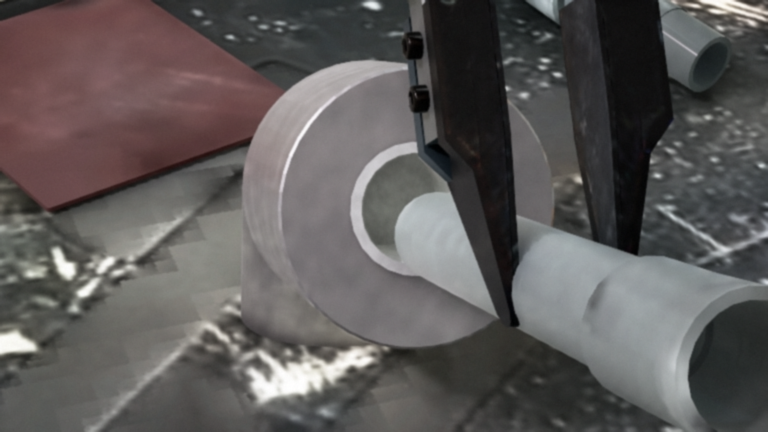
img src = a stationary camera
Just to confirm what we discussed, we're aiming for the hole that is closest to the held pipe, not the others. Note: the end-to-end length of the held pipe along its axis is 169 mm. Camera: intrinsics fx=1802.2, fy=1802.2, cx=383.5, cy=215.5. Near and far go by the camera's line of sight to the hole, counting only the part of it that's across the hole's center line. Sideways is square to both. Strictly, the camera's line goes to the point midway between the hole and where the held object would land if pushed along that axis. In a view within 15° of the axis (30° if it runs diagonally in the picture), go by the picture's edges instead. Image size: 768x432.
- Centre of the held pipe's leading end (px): [439, 235]
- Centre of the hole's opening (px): [419, 209]
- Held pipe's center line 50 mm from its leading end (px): [506, 264]
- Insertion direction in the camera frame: [-0.23, -0.11, 0.97]
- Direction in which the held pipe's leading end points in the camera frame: [-0.24, -0.10, 0.96]
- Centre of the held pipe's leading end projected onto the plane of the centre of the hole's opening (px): [436, 234]
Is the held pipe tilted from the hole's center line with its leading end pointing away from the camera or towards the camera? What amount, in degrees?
Towards, 1 degree
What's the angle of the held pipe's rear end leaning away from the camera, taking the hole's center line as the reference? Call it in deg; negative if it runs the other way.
1
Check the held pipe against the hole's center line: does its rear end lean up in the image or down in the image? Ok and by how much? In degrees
0 degrees
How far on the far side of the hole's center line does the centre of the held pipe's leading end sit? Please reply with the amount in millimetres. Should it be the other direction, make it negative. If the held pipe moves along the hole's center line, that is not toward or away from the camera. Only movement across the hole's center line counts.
6.3
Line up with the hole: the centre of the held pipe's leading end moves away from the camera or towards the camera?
Towards
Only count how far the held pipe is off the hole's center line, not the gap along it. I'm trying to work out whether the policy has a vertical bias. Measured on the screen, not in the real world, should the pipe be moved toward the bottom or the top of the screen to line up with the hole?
Top
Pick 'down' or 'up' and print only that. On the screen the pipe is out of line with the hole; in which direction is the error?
down
